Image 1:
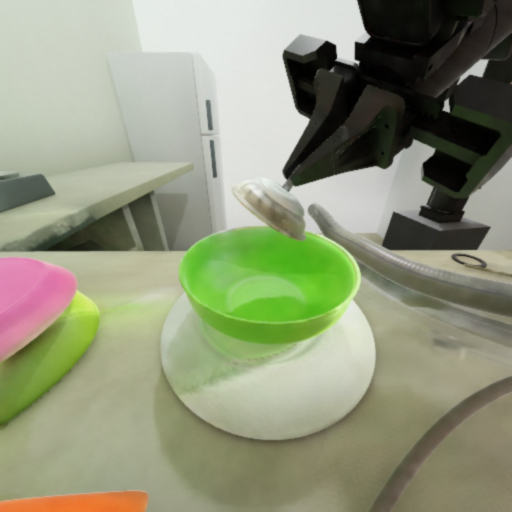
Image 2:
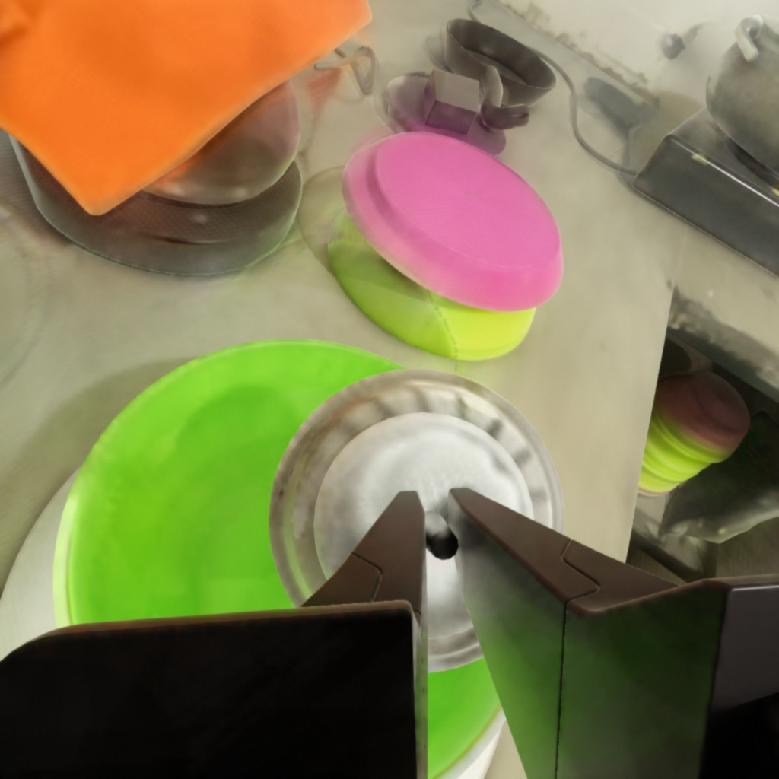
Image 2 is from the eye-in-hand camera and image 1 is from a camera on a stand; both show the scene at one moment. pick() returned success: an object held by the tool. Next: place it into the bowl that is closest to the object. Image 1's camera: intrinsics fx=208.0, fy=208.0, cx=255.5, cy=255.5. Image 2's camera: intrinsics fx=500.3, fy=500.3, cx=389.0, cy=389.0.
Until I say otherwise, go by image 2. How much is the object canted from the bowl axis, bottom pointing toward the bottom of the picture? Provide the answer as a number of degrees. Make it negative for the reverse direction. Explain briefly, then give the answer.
Bottom at (418, 514)
30 mm back along its center line: (432, 531)
If it were straight, that would be at (468, 467)
The difference has a component of 60.4 px toward the bottom of the picture
At about 4.15 px/mm, that's 60.4 / 4.15 = 14.6 mm
Its top leans asin(14.6 / 30) = 29° that way, so its bottom points toward the top of the picture
Answer: -29
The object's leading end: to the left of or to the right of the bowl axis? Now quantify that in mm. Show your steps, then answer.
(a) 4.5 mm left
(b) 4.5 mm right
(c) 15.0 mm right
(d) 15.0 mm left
Bottom at (418, 514), bowl at (332, 523)
Gap along the axis ≈ 38.1 mm
Pushed straight in, it lands at (373, 555)
Its miss has a component of 42.8 px right
Scale that way ≈ 2.86 px/mm
Offset = 42.8 / 2.86 = 15.0 mm
Answer: c
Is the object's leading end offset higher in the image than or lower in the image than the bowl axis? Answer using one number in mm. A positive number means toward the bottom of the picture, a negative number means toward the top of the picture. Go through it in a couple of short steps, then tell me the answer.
Bottom at (418, 514), bowl at (332, 523)
Gap along the axis ≈ 38.1 mm
Pushed straight in, it lands at (373, 555)
Its miss has a component of 27.5 px toward the bottom of the picture
Scale that way ≈ 2.92 px/mm
Offset = 27.5 / 2.92 = 9.4 mm
Answer: 9.4
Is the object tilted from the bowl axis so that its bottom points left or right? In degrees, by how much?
15 degrees right
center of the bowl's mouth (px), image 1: (268, 257)
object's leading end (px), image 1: (269, 212)
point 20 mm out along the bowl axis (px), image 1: (268, 238)
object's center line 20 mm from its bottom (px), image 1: (282, 193)
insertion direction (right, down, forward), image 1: [0.00, 0.87, 0.50]
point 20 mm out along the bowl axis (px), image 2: (349, 500)
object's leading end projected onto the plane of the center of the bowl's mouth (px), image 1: (268, 248)
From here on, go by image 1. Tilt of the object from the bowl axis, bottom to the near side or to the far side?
near side
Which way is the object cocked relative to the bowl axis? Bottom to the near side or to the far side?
near side
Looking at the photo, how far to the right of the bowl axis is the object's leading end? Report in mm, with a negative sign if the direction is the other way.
-0.3
